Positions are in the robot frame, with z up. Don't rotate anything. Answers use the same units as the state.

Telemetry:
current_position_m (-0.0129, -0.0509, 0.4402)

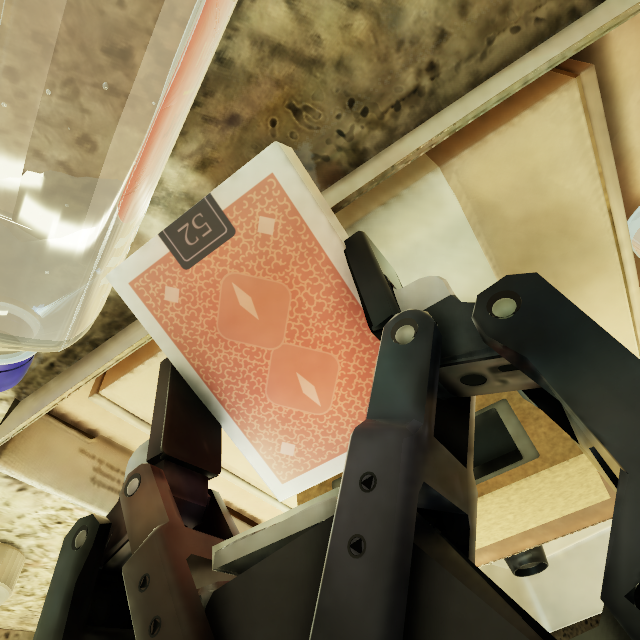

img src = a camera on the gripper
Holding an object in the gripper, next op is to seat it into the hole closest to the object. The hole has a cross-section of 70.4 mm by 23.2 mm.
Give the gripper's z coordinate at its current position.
0.4402
